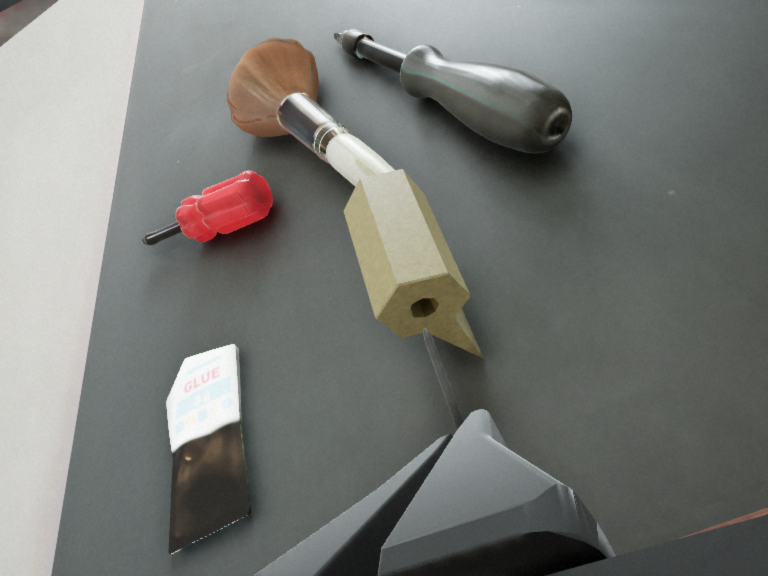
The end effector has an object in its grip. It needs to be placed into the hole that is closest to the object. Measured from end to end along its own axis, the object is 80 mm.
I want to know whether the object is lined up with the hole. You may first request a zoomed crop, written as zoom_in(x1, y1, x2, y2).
zoom_in(310, 200, 530, 420)
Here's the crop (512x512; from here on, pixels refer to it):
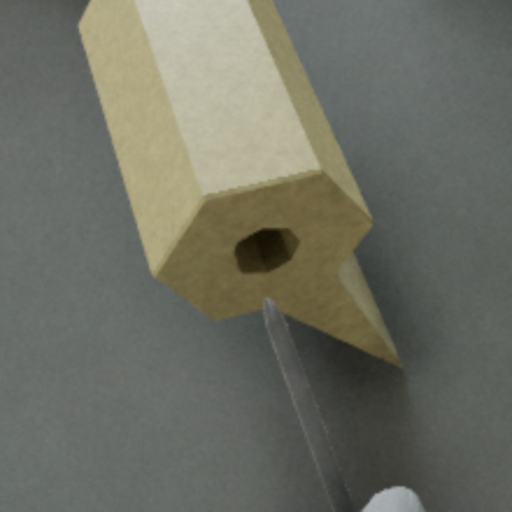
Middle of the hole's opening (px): [264, 251]
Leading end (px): [266, 298]
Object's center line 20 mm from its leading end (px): [331, 475]
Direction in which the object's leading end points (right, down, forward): [-0.29, -0.86, 0.43]
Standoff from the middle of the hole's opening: 9.6 mm
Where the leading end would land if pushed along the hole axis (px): [242, 231]
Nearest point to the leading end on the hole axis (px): [289, 317]
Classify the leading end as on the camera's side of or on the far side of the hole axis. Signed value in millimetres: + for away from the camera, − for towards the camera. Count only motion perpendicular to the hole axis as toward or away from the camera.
-4.9
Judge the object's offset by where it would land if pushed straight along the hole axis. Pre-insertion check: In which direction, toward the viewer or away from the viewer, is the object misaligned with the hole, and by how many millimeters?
Toward the viewer, 4.9 mm
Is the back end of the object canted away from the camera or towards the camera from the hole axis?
Away
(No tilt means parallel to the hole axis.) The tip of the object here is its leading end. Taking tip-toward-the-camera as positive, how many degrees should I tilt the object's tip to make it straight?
-14.5 degrees
